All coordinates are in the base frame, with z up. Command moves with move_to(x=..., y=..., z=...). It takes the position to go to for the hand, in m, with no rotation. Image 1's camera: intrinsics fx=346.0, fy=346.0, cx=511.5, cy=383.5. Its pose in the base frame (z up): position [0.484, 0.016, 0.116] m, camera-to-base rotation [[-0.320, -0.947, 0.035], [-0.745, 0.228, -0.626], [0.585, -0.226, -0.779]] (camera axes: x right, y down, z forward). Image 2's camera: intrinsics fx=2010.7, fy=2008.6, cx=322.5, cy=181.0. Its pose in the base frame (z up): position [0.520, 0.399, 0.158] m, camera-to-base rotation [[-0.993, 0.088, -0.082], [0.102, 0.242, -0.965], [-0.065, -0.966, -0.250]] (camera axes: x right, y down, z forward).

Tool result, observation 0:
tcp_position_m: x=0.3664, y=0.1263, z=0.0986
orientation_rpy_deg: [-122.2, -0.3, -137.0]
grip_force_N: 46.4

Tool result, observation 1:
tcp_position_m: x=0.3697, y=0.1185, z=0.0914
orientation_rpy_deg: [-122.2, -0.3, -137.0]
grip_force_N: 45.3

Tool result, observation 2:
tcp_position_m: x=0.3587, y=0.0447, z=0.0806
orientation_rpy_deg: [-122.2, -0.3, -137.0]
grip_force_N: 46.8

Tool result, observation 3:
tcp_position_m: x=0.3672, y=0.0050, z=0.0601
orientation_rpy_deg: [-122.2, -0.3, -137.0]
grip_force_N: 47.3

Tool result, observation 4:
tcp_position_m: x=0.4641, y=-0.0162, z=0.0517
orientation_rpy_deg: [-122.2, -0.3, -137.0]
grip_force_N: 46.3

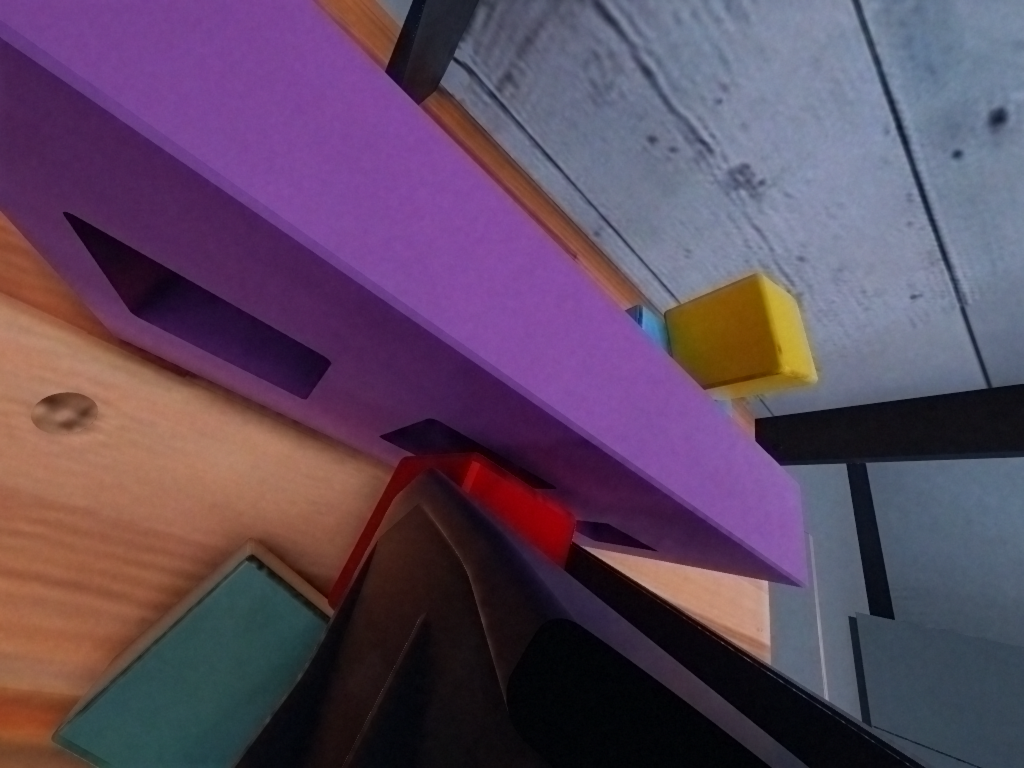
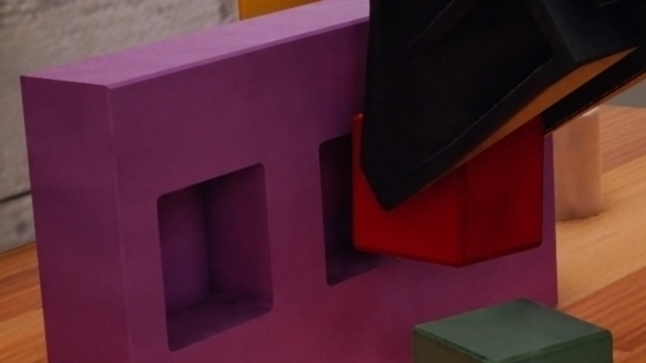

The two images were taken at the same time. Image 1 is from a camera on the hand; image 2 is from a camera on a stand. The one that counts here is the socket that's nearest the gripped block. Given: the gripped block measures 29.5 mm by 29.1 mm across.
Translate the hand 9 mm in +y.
move_to(x=0.4641, y=-0.0072, z=0.0517)

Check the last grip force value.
46.3 N
